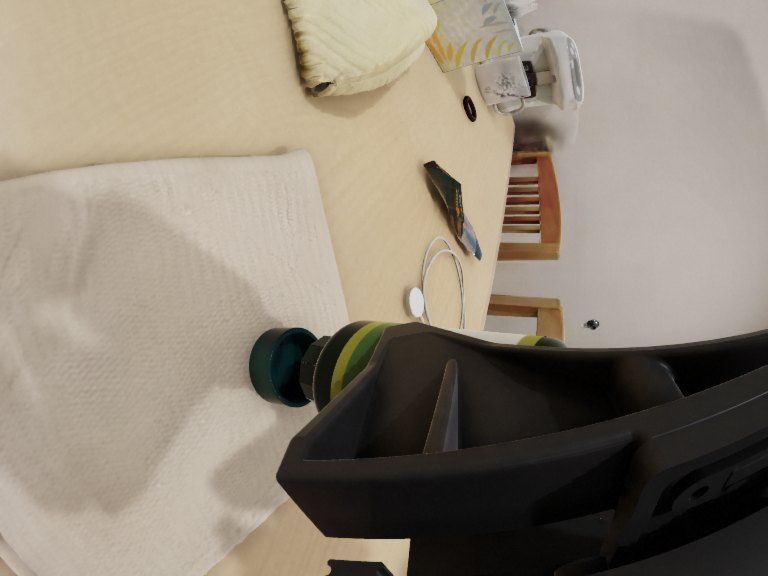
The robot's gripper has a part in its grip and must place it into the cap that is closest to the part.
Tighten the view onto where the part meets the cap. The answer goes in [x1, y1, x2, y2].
[230, 320, 380, 470]
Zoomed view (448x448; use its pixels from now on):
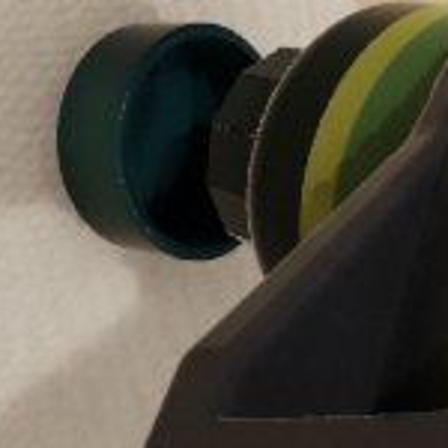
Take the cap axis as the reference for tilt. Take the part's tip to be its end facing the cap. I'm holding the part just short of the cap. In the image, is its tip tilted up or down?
Up
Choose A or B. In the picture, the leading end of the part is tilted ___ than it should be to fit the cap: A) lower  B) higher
B
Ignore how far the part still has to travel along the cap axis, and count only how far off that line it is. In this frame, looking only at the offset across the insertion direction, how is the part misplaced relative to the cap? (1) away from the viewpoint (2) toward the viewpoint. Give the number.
1
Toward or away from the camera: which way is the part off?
Away from the camera
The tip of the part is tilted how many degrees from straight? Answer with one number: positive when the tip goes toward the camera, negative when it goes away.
-7.6°
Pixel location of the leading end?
(292, 151)
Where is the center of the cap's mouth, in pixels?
(207, 142)
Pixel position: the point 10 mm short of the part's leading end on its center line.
(337, 163)
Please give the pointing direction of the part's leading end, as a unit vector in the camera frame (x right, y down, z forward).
[-0.76, -0.02, 0.65]
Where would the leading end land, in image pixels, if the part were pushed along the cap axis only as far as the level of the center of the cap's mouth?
(217, 145)
